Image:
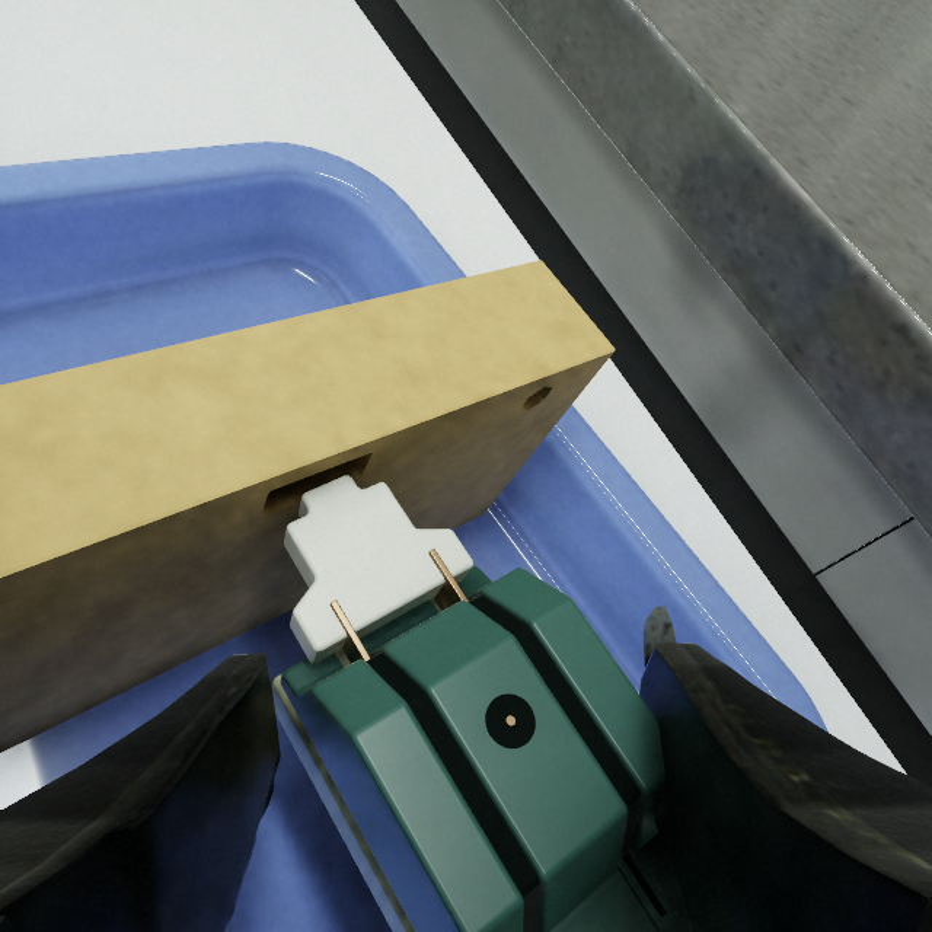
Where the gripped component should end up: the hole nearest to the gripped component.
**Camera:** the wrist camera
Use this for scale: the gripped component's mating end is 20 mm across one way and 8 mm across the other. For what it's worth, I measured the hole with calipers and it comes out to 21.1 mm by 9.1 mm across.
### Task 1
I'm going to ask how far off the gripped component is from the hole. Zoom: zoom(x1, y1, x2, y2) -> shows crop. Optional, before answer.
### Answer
zoom(110, 390, 550, 830)
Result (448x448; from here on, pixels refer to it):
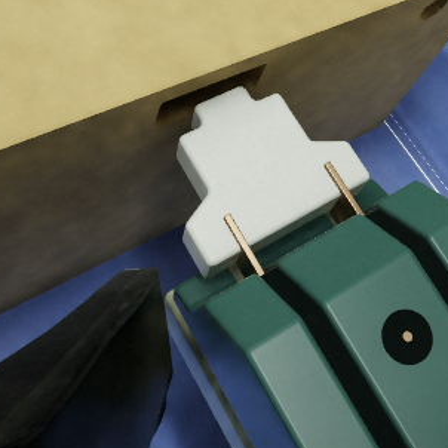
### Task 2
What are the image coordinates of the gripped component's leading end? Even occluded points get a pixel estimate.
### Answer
(215, 104)
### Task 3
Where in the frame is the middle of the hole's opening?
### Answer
(211, 95)
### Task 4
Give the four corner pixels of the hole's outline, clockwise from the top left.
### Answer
(161, 103), (267, 62), (254, 89), (152, 130)
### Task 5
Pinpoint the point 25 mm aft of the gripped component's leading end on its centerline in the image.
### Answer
(288, 222)
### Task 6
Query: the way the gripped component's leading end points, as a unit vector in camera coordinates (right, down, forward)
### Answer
[-0.55, -0.79, 0.29]
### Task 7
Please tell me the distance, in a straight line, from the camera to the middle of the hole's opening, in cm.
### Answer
13.5 cm
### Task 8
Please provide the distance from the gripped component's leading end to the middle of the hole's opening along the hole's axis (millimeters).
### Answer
0.6
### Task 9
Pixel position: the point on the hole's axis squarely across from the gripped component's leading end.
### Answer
(212, 98)
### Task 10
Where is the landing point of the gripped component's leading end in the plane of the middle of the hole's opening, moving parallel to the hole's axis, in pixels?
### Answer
(214, 101)
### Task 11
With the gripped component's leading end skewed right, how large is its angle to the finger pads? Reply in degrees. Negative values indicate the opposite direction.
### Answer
-32
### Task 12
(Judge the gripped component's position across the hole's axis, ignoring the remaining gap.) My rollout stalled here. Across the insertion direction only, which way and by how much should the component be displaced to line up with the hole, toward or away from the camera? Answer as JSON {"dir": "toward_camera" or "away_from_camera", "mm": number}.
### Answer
{"dir": "toward_camera", "mm": 3.3}
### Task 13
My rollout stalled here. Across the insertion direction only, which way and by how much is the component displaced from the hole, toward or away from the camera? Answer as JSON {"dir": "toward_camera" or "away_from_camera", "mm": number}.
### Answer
{"dir": "away_from_camera", "mm": 3.3}
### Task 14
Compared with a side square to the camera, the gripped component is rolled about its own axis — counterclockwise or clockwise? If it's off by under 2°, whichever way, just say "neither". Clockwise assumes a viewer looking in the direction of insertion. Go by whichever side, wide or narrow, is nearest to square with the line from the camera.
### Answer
Clockwise
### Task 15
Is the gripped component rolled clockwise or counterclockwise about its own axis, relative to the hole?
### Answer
Counterclockwise
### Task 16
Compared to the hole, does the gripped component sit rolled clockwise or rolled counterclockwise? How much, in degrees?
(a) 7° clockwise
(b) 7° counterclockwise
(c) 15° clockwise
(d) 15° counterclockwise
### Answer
b
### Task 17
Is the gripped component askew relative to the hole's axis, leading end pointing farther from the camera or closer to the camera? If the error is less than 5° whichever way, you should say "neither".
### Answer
neither
